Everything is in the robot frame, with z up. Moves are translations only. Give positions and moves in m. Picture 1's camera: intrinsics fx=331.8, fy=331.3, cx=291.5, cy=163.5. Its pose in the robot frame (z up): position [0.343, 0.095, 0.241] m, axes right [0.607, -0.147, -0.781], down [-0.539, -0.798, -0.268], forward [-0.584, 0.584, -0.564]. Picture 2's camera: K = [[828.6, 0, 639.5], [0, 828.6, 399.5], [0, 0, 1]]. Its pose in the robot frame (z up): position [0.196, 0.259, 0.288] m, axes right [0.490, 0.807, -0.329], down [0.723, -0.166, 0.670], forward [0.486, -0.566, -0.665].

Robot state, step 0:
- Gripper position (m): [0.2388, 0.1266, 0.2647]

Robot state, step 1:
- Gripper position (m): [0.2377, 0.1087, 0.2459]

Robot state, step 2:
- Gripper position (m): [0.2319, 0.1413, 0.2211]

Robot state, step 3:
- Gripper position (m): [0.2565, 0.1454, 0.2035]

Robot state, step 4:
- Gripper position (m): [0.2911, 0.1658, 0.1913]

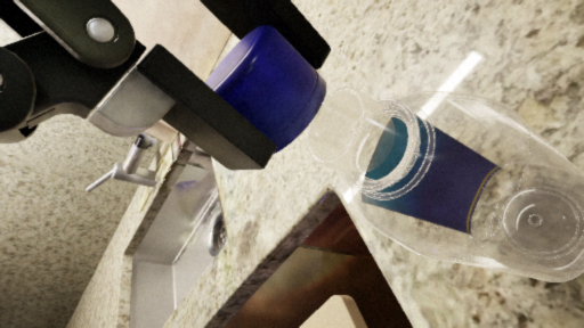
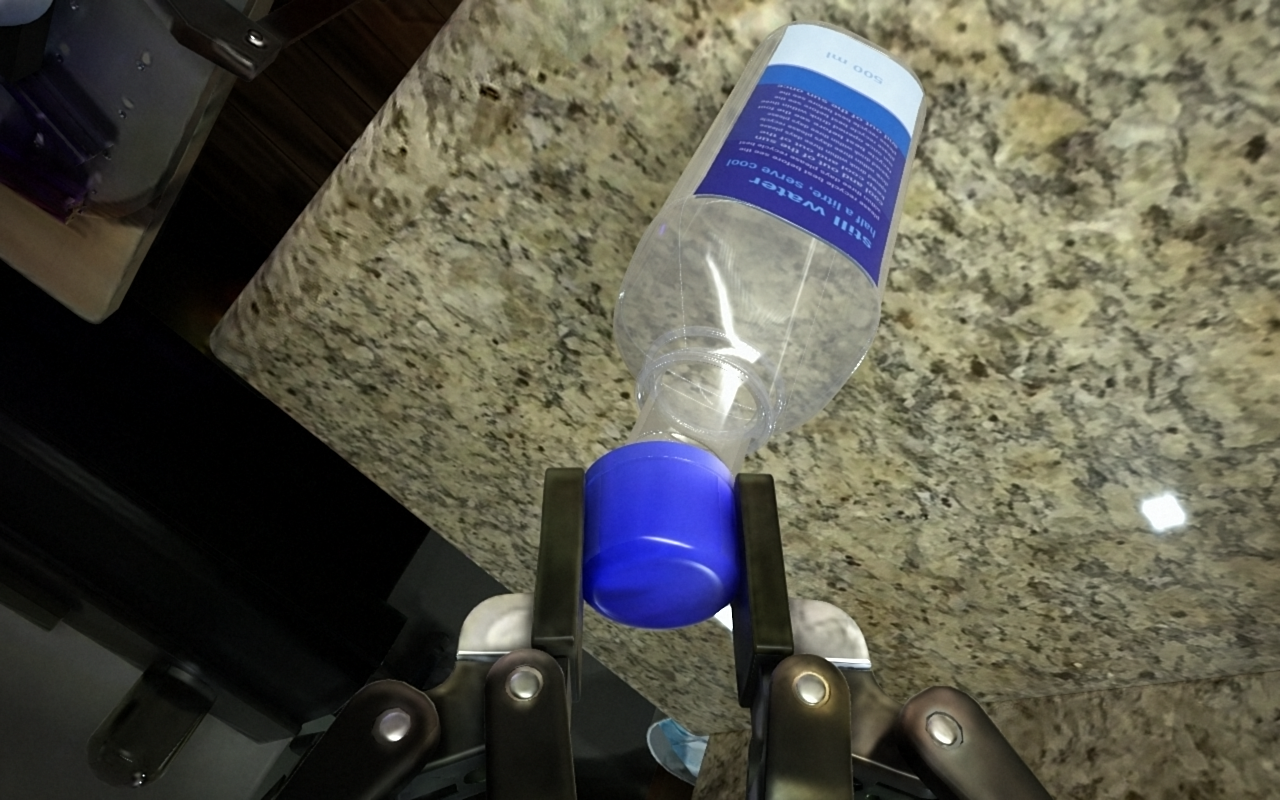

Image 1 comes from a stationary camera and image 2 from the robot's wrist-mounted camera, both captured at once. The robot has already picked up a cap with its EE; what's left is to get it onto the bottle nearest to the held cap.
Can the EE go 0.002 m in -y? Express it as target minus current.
[0.0000, -0.0020, 0.0000]
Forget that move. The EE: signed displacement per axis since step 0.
[0.0523, 0.0392, -0.0734]
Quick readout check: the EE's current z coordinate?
0.1913
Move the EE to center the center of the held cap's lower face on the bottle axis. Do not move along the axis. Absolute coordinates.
[0.2974, 0.1626, 0.1913]
